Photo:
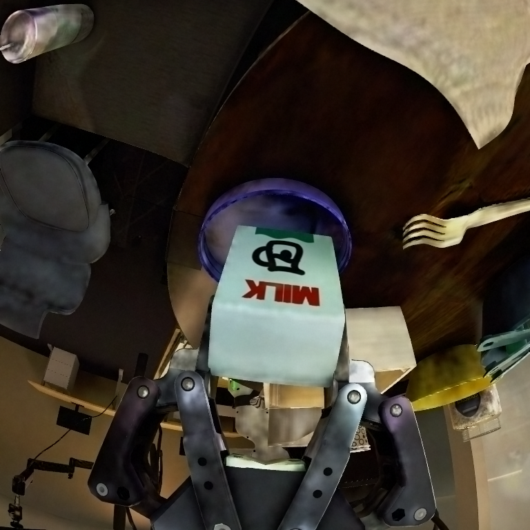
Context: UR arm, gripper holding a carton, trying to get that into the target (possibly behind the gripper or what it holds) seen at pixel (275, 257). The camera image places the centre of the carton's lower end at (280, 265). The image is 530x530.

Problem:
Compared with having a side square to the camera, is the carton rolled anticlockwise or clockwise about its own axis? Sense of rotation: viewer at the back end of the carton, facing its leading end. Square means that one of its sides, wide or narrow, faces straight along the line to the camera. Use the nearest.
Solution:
clockwise
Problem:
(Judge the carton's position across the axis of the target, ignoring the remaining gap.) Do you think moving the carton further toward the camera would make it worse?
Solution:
Yes
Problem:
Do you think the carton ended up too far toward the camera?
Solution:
Yes
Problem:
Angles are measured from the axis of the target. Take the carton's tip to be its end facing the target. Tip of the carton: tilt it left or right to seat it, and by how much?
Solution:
Left by 4°
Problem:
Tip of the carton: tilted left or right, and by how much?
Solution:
Right by 4°
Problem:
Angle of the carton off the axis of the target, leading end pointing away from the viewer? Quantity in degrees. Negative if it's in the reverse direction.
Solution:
8
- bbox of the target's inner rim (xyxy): [200, 194, 348, 299]
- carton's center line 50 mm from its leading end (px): (276, 337)
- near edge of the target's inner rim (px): (272, 193)
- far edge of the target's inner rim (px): (277, 299)
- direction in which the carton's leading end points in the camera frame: [0.08, -0.65, 0.75]
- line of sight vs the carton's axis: 41°
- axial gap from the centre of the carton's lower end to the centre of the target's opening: 9 mm
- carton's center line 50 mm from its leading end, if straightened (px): (283, 344)
